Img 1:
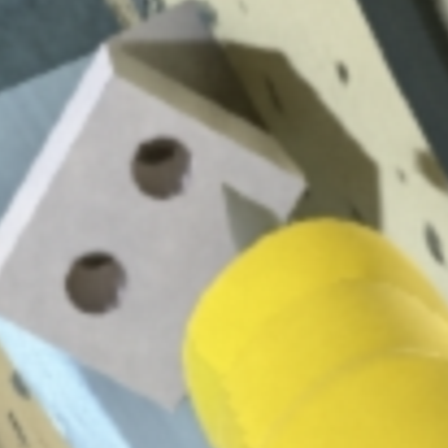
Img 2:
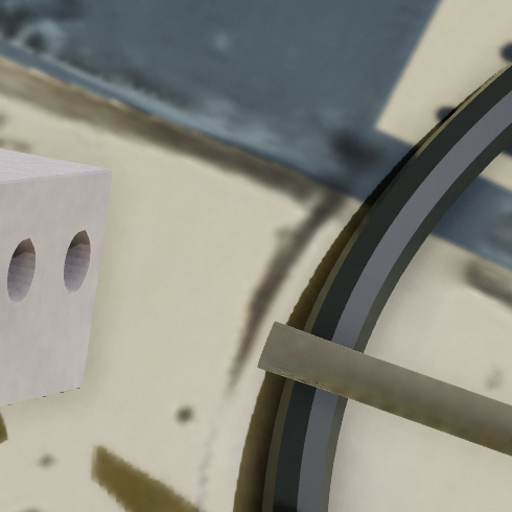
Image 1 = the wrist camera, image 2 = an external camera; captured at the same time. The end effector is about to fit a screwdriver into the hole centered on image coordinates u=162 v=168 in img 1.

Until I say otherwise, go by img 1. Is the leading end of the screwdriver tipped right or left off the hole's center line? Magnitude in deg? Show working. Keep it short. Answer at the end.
Leading end at (239, 200)
50 mm back along its center line: (323, 357)
If it were straight, that would be at (291, 292)
The difference has a component of 32.9 px right
At about 10.51 px/mm, that's 32.9 / 10.51 = 3.1 mm
Its rear end leans asin(3.1 / 50) = 4° that way, so its leading end points left
Answer: left, 4°
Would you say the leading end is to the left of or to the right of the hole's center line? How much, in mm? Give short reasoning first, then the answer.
Leading end at (239, 200), hole at (162, 168)
Gap along the axis ≈ 26.6 mm
Pushed straight in, it lands at (220, 165)
Its miss has a component of 57.5 px right
Scale that way ≈ 7.49 px/mm
Offset = 57.5 / 7.49 = 7.7 mm
Answer: right, 7.7 mm
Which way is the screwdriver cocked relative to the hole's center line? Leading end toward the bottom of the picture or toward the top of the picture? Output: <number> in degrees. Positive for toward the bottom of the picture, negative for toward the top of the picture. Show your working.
Leading end at (239, 200)
50 mm back along its center line: (323, 357)
If it were straight, that would be at (291, 292)
The difference has a component of 67.4 px toward the bottom of the picture
At about 10.45 px/mm, that's 67.4 / 10.45 = 6.4 mm
Its rear end leans asin(6.4 / 50) = 7° that way, so its leading end points toward the top of the picture
Answer: -7
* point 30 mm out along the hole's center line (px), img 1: (177, 208)
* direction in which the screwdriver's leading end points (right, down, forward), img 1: [-0.14, -0.19, 0.97]
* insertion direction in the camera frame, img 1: [-0.08, -0.06, 1.00]
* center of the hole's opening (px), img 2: (77, 261)
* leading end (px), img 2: (266, 344)
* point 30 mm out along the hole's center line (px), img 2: (285, 302)
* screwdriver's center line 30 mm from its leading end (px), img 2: (468, 415)
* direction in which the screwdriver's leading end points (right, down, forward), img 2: [-0.87, -0.30, 0.39]
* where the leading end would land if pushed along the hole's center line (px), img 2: (83, 307)
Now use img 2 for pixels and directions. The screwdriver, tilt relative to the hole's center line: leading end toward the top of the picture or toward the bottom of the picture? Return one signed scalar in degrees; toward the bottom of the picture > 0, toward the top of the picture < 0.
-7
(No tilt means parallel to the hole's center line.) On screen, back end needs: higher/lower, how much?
Higher, 7°
